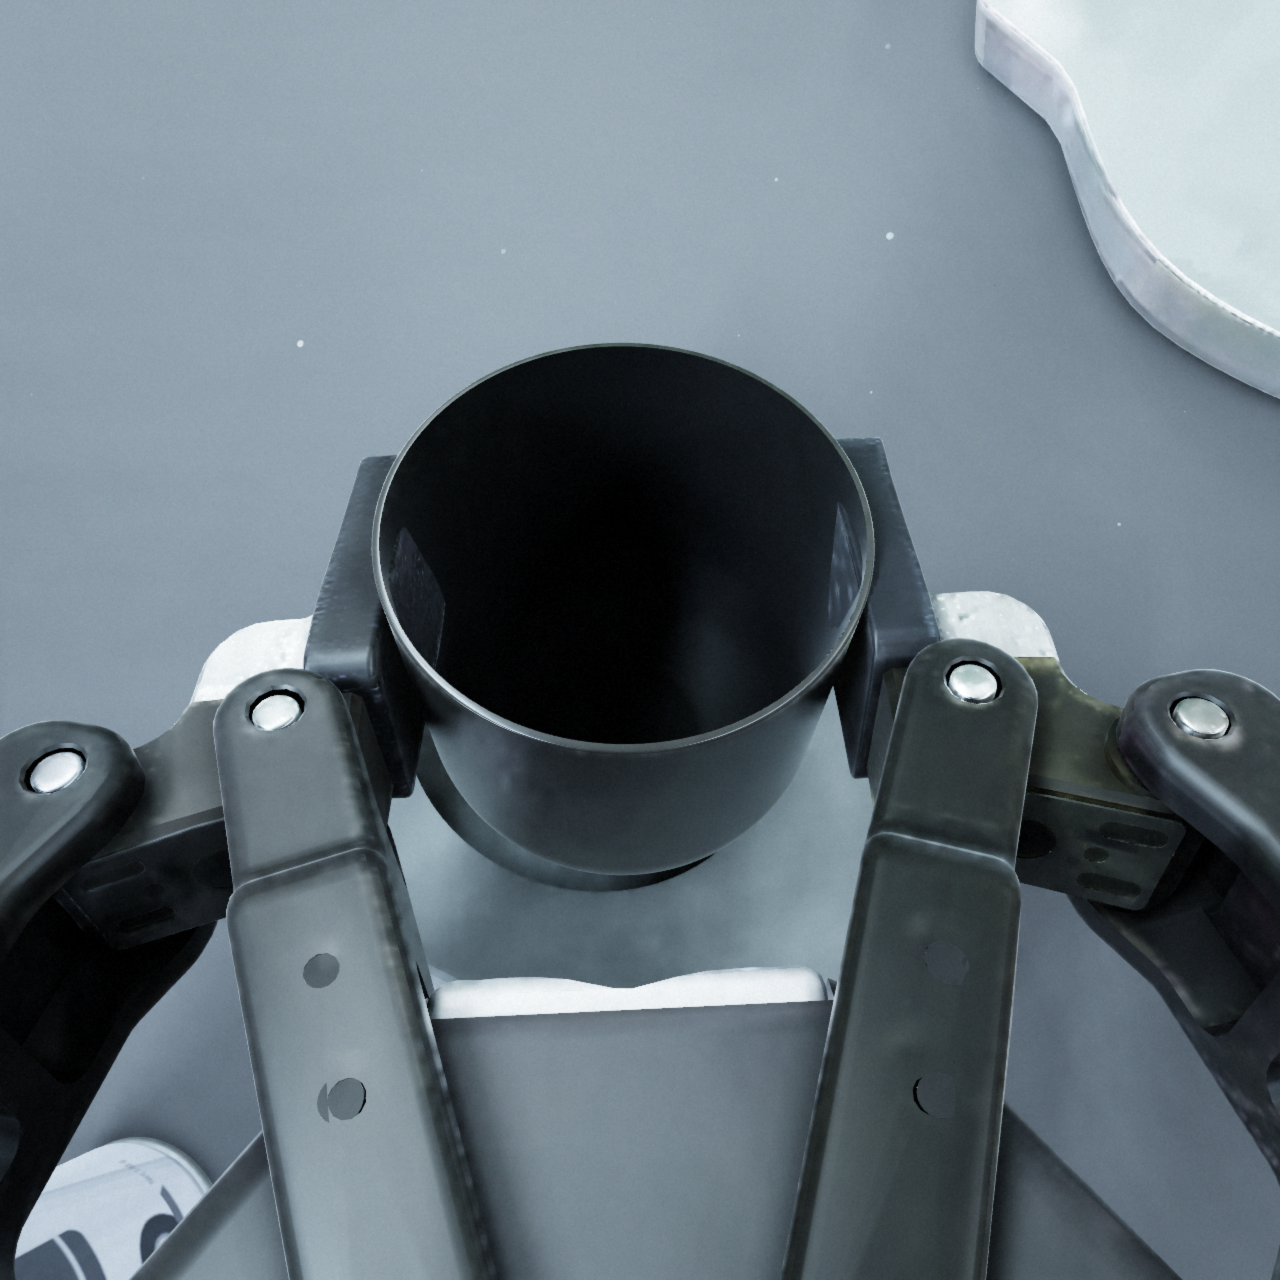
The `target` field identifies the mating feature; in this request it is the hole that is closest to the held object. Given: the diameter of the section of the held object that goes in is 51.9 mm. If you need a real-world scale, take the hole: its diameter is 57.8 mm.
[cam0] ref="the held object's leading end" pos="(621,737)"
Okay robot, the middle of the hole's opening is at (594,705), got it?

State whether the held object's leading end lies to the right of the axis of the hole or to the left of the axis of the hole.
right

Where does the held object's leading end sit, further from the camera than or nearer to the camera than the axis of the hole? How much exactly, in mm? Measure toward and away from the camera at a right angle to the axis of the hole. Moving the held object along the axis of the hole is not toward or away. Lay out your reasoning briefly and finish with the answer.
Leading end at (621,737), hole at (594,705)
Gap along the axis ≈ 4.3 mm
Pushed straight in, it lands at (617,748)
Its miss has a component of 33.0 px nearer to the camera
Scale that way ≈ 5.97 px/mm
Offset = 33.0 / 5.97 = 5.5 mm
So: 5.5 mm nearer
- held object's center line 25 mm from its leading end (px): (622,654)
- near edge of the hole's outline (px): (533,880)
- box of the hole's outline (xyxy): [402, 547, 776, 891]
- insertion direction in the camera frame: [-0.16, 0.47, 0.87]
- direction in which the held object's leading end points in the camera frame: [-0.02, 0.50, 0.86]
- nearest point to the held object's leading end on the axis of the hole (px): (598,693)
